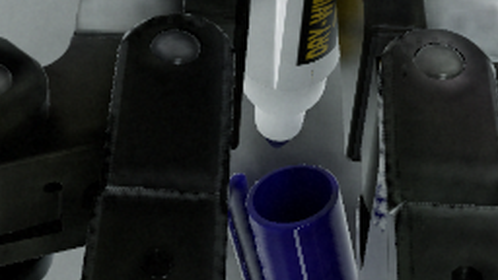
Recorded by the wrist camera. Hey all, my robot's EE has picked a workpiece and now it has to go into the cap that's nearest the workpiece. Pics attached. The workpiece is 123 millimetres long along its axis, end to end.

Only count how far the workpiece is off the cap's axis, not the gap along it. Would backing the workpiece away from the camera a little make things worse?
No
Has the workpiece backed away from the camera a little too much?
No
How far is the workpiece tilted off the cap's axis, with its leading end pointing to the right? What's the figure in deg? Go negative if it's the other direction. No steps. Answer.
-9
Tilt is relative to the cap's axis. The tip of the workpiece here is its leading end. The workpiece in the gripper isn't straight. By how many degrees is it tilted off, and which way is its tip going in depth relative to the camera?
24°, tip away from the camera
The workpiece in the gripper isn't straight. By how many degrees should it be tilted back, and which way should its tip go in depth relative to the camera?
24°, tip toward the camera
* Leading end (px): (276, 144)
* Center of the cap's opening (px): (292, 194)
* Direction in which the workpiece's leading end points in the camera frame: [-0.06, 0.67, 0.74]
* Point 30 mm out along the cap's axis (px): (257, 44)
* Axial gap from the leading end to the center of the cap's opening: 13 mm
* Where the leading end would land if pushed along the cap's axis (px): (291, 207)
